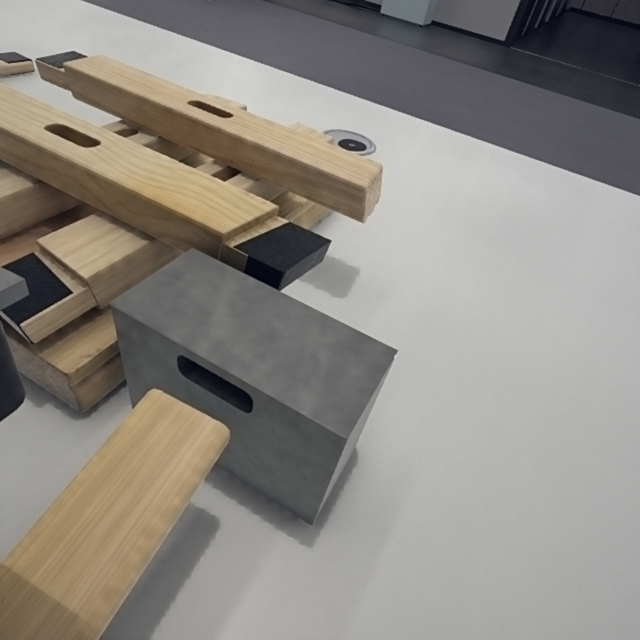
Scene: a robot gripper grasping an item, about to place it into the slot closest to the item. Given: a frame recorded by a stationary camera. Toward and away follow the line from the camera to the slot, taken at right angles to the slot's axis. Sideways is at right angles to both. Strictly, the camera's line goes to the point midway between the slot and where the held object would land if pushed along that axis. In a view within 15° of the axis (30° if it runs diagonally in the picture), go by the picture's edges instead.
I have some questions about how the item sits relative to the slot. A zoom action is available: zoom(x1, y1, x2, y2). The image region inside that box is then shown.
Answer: zoom(0, 260, 380, 640)
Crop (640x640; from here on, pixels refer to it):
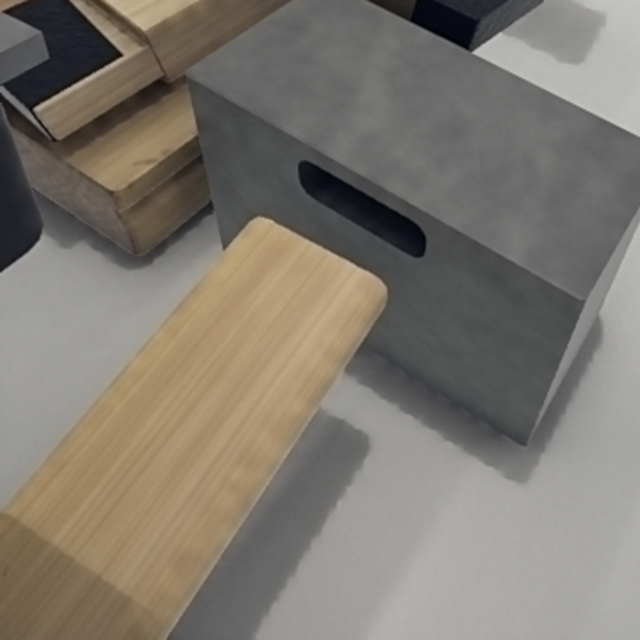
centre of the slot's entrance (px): (360, 209)
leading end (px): (323, 255)
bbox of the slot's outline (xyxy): [298, 160, 426, 257]
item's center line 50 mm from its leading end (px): (104, 544)
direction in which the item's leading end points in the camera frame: [0.43, -0.67, 0.60]
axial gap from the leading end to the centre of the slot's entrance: 11.0 mm
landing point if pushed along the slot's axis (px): (362, 215)
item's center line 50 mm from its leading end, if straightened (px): (71, 518)
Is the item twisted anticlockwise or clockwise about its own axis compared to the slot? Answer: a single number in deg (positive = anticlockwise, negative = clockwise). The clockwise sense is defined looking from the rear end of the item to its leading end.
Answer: -1
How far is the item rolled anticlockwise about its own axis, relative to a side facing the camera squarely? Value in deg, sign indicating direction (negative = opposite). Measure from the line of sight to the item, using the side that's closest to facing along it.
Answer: 20
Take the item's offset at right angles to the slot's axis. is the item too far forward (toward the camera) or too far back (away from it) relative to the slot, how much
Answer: too far back, 1.4 mm
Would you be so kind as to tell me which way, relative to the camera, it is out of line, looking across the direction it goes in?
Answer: Away from the camera
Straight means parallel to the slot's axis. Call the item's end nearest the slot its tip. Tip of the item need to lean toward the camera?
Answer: No
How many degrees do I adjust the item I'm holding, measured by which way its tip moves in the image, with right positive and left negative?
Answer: 7°
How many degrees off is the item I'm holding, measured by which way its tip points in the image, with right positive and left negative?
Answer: -7°
